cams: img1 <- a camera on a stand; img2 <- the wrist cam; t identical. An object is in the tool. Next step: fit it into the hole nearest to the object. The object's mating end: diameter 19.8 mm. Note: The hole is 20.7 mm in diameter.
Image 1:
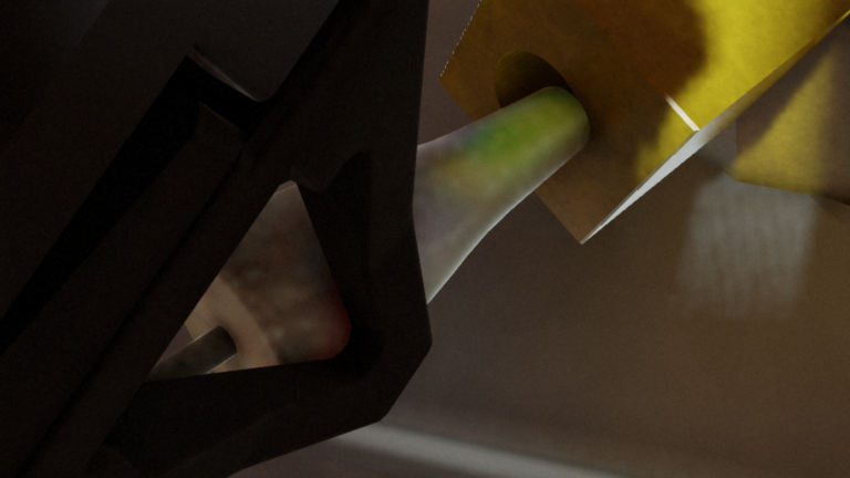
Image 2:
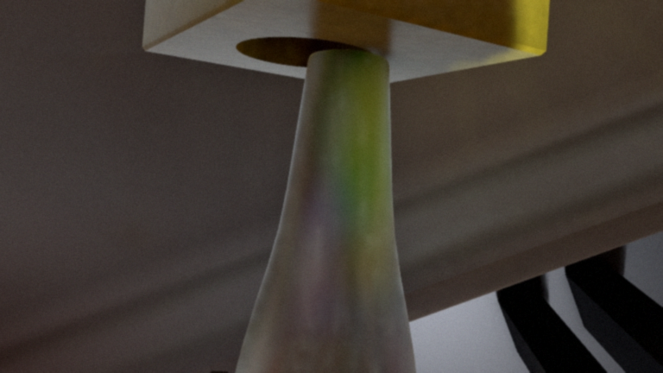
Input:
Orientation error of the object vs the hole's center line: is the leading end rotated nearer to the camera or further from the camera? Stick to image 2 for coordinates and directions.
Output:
Further
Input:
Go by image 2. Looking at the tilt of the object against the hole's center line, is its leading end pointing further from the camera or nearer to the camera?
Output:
Further
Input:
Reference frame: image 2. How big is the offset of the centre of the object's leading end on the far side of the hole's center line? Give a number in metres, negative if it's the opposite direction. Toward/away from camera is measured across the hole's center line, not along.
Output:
-0.001
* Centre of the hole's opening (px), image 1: (537, 105)
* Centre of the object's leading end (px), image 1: (563, 117)
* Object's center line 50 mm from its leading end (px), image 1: (335, 268)
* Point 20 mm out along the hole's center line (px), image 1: (455, 163)
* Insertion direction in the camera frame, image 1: [0.72, -0.53, 0.44]
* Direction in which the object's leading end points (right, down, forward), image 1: [0.73, -0.49, 0.48]
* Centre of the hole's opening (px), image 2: (306, 54)
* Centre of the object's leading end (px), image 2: (348, 59)
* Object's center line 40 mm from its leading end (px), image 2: (329, 334)
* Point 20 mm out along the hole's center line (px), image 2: (296, 188)
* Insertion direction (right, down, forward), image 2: [0.07, -1.00, 0.02]
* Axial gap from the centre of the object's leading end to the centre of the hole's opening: 0.000 m
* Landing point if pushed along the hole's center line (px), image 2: (349, 56)
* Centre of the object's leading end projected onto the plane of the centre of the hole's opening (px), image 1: (565, 116)
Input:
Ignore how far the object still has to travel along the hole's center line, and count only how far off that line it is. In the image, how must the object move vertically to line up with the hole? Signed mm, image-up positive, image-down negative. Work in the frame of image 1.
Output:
+4 mm
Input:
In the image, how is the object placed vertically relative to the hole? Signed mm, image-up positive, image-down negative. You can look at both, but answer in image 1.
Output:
-4 mm
